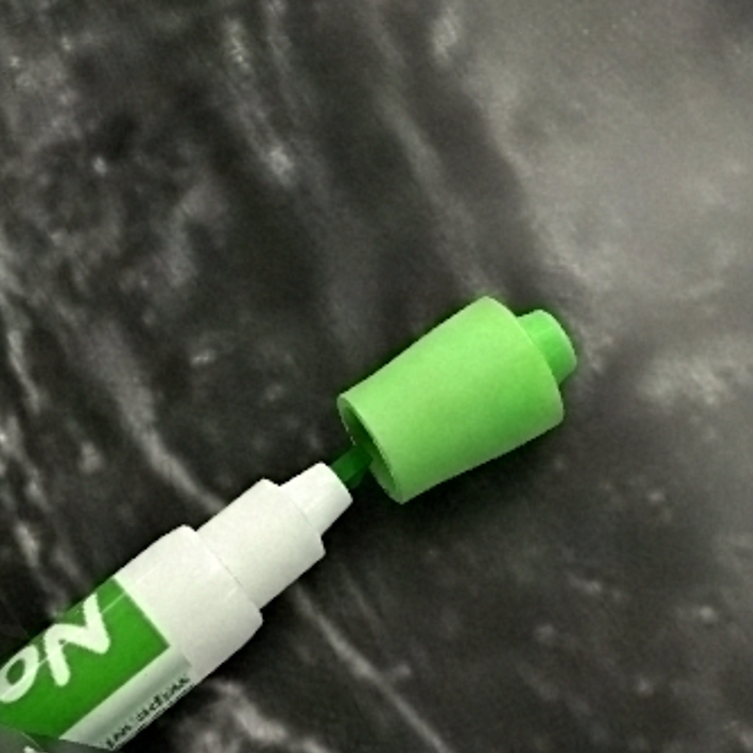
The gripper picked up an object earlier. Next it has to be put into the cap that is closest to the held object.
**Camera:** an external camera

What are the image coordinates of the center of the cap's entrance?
[369, 450]
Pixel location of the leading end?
[366, 454]
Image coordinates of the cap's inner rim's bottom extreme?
[395, 495]
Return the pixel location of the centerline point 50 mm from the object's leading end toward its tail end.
[48, 713]
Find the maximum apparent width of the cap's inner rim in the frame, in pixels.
103 px
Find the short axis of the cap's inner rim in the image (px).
18 px
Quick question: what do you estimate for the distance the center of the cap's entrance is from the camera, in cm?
18.8 cm
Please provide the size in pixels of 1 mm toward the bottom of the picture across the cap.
8.0
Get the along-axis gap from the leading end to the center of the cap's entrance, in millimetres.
0.5 mm
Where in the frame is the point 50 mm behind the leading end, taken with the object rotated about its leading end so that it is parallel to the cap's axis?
[15, 662]
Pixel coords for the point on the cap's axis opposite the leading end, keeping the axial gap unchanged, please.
[365, 452]
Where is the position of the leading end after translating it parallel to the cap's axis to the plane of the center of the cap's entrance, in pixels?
[369, 452]
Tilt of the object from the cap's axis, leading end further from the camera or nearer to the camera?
further
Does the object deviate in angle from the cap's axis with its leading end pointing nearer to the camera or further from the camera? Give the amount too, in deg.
further, 3°
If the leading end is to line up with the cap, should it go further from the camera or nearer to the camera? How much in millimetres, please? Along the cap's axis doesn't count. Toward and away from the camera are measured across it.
nearer, 0.5 mm
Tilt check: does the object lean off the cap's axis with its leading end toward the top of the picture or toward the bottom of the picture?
up
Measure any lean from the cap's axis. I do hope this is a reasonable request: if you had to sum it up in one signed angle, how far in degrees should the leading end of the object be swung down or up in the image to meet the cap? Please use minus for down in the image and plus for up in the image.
-8°
